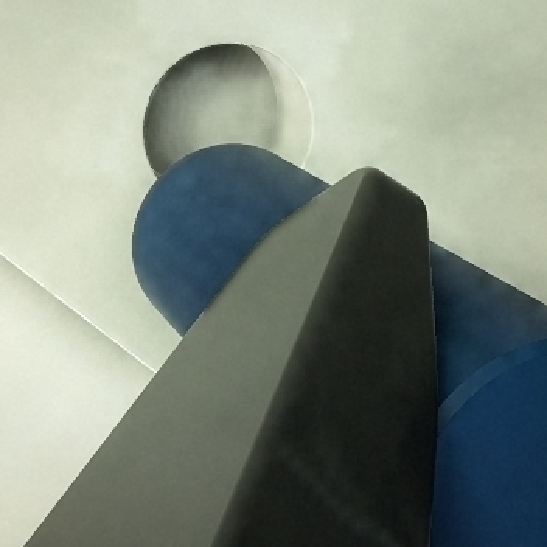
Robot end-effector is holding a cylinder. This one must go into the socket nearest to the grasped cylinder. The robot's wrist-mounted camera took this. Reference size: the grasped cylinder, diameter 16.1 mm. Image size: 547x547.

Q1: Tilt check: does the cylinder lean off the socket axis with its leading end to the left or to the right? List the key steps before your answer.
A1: Leading end at (225, 238)
30 mm back along its center line: (381, 362)
If it were straight, that would be at (332, 358)
The difference has a component of 50.2 px to the right
At about 15.63 px/mm, that's 50.2 / 15.63 = 3.2 mm
Its back end leans asin(3.2 / 30) = 6° that way, so its leading end points to the left
=> left
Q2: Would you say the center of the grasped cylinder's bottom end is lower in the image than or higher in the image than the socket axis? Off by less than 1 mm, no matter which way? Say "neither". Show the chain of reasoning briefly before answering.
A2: Leading end at (225, 238), socket at (229, 129)
Gap along the axis ≈ 21.7 mm
Pushed straight in, it lands at (176, 184)
Its miss has a component of 52.1 px toward the bottom of the picture
Scale that way ≈ 10.03 px/mm
Offset = 52.1 / 10.03 = 5.2 mm
=> lower
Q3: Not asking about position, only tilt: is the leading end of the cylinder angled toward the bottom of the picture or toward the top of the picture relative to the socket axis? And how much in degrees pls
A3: up, 1°
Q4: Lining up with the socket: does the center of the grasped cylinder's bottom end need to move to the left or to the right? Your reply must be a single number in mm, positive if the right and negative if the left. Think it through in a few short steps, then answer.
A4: Leading end at (225, 238), socket at (229, 129)
Gap along the axis ≈ 21.7 mm
Pushed straight in, it lands at (176, 184)
Its miss has a component of 52.9 px to the left
Scale that way ≈ 10.02 px/mm
Offset = 52.9 / 10.02 = 5.3 mm
=> +5.3
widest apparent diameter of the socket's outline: 172 px
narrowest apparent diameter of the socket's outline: 164 px
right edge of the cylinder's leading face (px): (315, 229)
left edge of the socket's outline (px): (143, 133)
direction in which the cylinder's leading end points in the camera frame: [-0.34, -0.24, 0.91]
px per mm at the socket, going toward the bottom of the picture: 10.1
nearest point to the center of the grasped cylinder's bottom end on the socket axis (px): (287, 173)
